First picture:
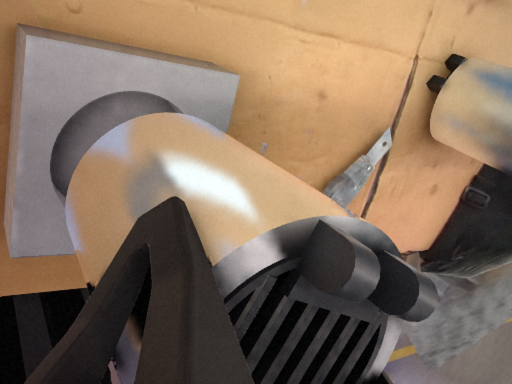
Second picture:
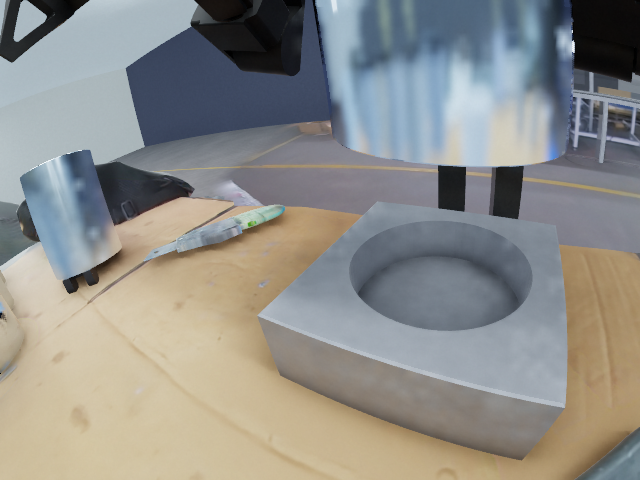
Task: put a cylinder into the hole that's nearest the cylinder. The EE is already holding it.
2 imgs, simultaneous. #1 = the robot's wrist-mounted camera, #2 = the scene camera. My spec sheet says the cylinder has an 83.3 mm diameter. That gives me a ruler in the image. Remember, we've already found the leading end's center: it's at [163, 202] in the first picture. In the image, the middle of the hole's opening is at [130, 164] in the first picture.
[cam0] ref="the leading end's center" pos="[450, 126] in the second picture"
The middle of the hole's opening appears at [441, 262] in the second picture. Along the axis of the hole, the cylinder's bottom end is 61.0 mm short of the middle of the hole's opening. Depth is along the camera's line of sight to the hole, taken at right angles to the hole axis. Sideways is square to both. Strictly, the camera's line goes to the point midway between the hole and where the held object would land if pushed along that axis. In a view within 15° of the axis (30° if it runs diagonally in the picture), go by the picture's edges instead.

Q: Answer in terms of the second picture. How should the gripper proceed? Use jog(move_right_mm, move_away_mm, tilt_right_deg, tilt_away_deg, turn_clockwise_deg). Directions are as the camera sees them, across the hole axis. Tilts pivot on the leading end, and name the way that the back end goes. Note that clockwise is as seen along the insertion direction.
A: jog(-2.7, 6.0, -2, 3, 0)
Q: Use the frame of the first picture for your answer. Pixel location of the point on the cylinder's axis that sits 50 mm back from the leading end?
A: [206, 254]
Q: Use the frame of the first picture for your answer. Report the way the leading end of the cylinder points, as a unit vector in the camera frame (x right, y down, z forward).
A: [-0.48, -0.37, 0.80]
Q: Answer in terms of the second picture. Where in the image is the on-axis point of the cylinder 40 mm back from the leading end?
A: [444, 12]
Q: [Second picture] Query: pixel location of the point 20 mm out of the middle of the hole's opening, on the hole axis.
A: [443, 222]
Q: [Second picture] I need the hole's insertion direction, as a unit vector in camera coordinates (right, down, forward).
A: [0.15, 0.87, 0.47]
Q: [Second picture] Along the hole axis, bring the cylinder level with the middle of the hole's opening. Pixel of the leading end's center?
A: [447, 270]
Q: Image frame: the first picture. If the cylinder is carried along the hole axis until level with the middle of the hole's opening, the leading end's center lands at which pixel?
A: [125, 155]
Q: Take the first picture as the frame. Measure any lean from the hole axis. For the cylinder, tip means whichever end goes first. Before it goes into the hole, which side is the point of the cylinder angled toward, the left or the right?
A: It's angled toward the right.
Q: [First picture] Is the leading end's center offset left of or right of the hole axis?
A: Left
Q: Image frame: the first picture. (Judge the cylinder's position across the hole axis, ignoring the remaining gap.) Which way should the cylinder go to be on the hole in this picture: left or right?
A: right
